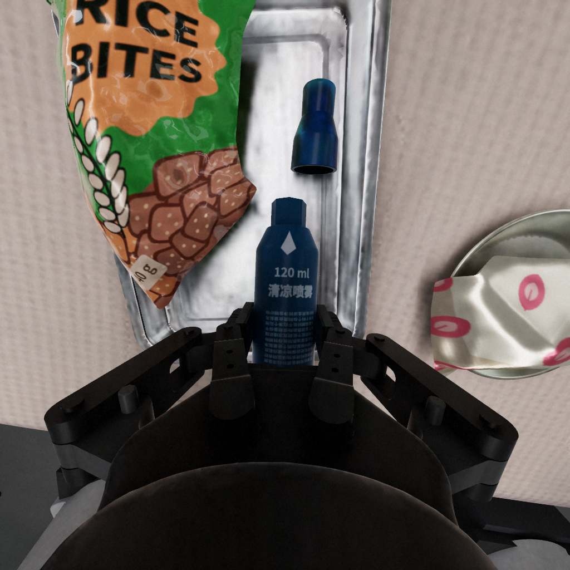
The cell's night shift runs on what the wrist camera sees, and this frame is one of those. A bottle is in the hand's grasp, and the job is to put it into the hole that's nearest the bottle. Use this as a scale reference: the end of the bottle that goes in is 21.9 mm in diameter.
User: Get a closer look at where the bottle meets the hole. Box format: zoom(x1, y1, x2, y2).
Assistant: zoom(190, 100, 410, 320)
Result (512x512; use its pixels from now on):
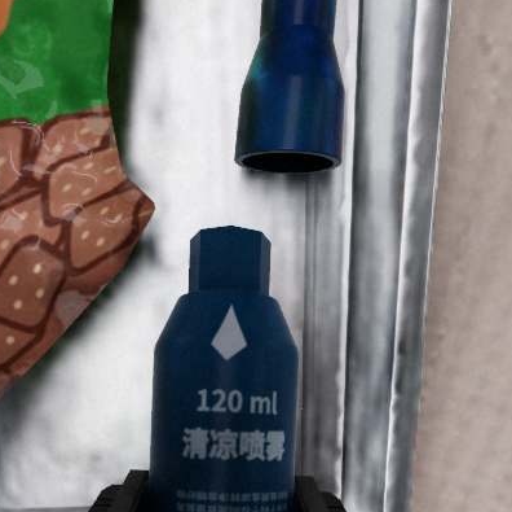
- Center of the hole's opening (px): [287, 163]
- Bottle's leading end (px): [230, 241]
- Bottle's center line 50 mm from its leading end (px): [223, 413]
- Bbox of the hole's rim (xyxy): [242, 152, 333, 172]
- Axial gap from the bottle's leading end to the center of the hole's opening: 20.4 mm
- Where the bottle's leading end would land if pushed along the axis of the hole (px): [234, 163]
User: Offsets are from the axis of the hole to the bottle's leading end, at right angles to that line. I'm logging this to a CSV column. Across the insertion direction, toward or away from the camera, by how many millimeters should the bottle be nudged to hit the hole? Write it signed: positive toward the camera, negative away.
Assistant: 2.5
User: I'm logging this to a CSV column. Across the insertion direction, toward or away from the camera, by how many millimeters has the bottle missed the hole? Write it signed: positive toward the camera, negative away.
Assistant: -2.5
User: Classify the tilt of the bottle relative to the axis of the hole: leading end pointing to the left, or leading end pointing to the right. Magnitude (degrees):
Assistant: Left, 1 deg
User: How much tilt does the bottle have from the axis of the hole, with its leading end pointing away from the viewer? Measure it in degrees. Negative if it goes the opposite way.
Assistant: +16
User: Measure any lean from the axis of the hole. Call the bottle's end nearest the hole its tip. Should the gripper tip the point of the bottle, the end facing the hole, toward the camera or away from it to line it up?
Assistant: Toward the camera
